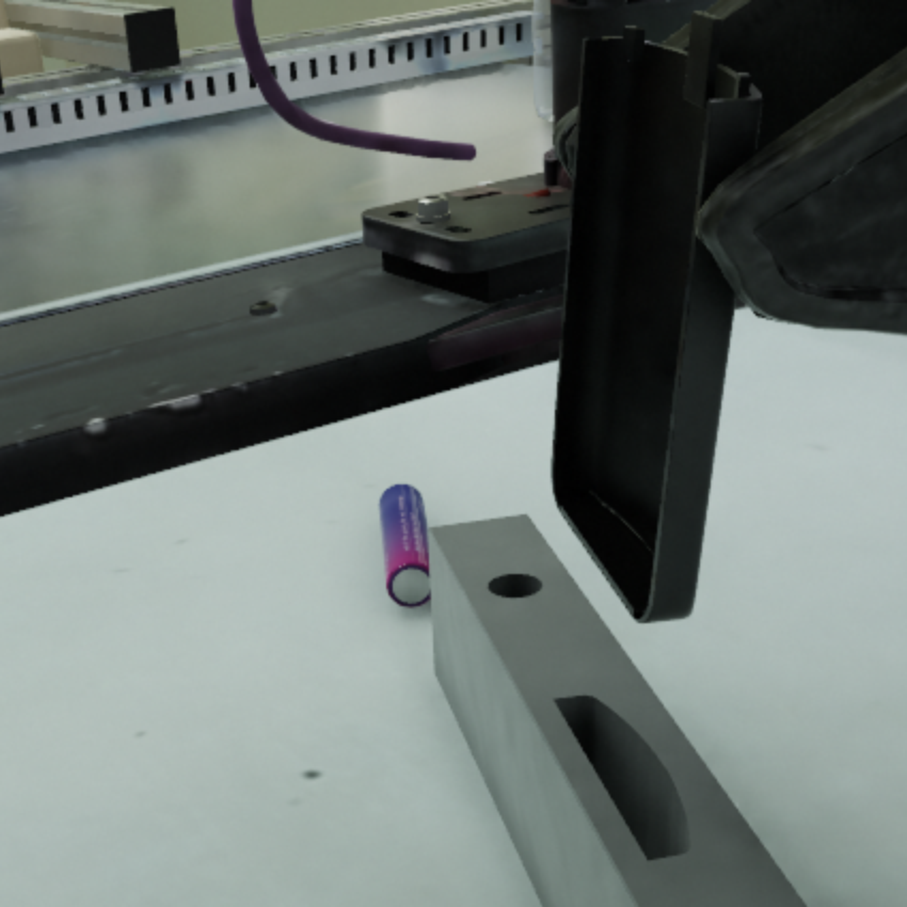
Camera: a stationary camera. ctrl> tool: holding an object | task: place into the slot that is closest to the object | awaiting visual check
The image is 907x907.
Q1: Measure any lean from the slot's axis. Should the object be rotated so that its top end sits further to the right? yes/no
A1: no
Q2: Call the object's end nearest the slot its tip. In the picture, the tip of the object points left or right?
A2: left
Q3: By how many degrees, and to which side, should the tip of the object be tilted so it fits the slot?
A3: 4.1° to the right
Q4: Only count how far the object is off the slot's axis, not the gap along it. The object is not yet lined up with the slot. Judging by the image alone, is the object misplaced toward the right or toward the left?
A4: Toward the left
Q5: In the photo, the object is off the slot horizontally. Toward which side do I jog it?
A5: The right side
